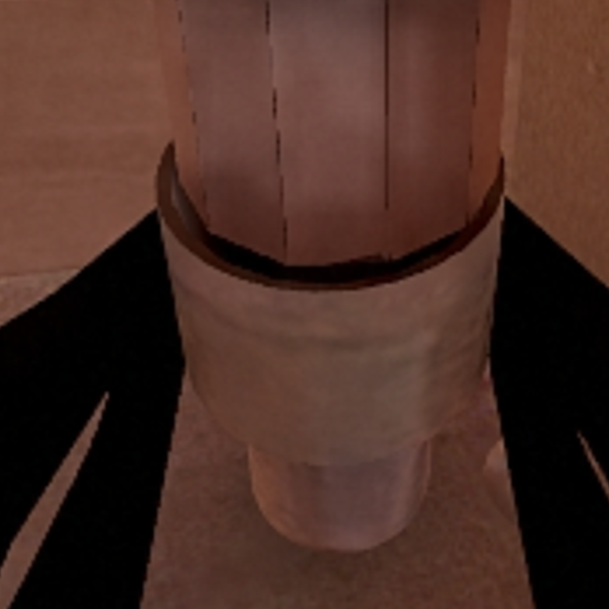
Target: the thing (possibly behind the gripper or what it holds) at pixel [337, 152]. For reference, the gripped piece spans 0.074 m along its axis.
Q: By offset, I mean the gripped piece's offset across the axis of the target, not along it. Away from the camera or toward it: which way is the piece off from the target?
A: away

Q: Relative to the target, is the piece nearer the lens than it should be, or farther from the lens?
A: Farther

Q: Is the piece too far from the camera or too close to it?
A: Too far from the camera, by 1.8 mm.

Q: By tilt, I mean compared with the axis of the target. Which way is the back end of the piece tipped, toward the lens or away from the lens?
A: Away from the lens

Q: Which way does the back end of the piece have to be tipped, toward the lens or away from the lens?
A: Toward the lens

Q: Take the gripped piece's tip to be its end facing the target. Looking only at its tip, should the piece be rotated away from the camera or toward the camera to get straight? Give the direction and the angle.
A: Away from the camera, 2.4°

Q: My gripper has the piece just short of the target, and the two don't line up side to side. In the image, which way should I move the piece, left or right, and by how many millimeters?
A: Right, 1.0 mm
